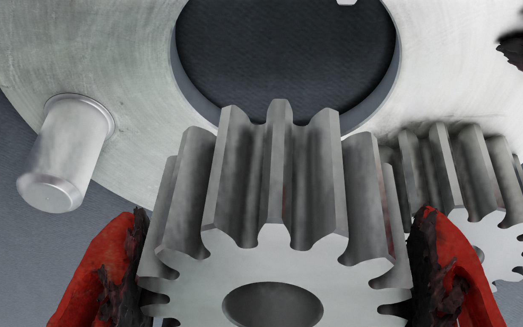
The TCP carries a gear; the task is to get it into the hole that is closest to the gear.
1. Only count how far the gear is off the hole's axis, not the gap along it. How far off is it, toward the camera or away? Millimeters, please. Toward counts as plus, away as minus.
-3 mm
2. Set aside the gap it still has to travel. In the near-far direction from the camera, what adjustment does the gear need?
Move it nearer the camera.
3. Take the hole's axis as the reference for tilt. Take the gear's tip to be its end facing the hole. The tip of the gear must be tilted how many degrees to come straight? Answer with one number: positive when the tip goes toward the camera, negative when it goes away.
+5°
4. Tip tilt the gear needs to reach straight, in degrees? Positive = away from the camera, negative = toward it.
-5°
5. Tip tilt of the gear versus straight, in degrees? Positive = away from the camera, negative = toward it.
+5°
